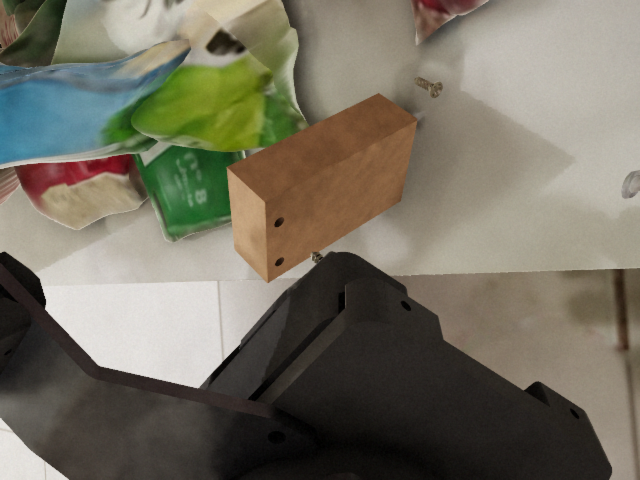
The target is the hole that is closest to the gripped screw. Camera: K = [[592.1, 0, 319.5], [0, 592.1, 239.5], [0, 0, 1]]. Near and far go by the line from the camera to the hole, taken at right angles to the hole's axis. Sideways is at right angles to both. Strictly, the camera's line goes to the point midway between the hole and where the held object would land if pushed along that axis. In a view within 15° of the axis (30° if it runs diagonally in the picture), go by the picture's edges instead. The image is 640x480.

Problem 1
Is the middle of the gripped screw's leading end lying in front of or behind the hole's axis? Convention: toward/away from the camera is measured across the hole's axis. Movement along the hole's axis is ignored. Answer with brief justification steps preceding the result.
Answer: Leading end at [312, 253], hole at [279, 222]
Gap along the axis ≈ 22.4 mm
Pushed straight in, it lands at [274, 218]
Its miss has a component of 5.6 px toward the viewer
Scale that way ≈ 1.41 px/mm
Offset = 5.6 / 1.41 = 4.0 mm
Final answer: in front

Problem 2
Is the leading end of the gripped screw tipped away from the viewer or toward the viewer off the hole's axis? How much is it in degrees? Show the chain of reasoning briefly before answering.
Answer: Leading end at [312, 253]
10 mm back along its center line: [330, 269]
If it were straight, that would be at [329, 269]
The difference has a component of 0.7 px away from the viewer
At about 1.23 px/mm, that's 0.7 / 1.23 = 0.6 mm
Its back end leans asin(0.6 / 10) = 3° that way, so its leading end points toward the viewer
Final answer: toward, 3°

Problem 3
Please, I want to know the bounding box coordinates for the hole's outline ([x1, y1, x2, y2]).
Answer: [274, 217, 284, 227]

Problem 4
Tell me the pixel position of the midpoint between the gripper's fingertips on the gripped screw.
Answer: [336, 270]

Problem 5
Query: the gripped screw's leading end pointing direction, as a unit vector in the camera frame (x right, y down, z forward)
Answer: [-0.68, -0.59, 0.43]
